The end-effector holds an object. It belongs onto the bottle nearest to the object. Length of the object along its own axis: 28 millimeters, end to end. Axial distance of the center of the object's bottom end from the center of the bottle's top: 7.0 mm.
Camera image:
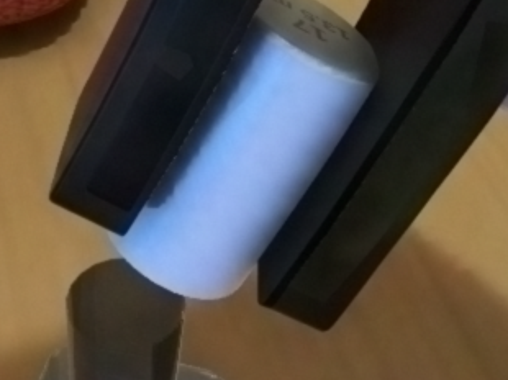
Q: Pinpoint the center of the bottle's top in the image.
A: (125,301)
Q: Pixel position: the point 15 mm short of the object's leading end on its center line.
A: (244,128)
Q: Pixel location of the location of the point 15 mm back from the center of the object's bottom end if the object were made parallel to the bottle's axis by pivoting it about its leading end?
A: (181,127)
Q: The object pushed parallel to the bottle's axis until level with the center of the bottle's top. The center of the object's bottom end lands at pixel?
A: (171,282)
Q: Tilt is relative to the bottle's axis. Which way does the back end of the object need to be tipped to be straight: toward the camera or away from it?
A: The back end needs to be tipped toward the camera.
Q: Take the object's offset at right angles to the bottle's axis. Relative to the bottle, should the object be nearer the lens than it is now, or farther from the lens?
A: Nearer
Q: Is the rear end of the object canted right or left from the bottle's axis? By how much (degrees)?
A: 25° right
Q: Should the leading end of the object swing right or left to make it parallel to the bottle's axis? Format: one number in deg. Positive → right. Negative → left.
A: 25
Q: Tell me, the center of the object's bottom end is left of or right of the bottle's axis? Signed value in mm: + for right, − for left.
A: 4.9
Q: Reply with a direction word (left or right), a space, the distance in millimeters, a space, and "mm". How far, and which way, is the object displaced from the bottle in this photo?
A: right 4.9 mm
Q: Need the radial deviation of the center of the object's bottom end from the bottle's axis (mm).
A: 5.8
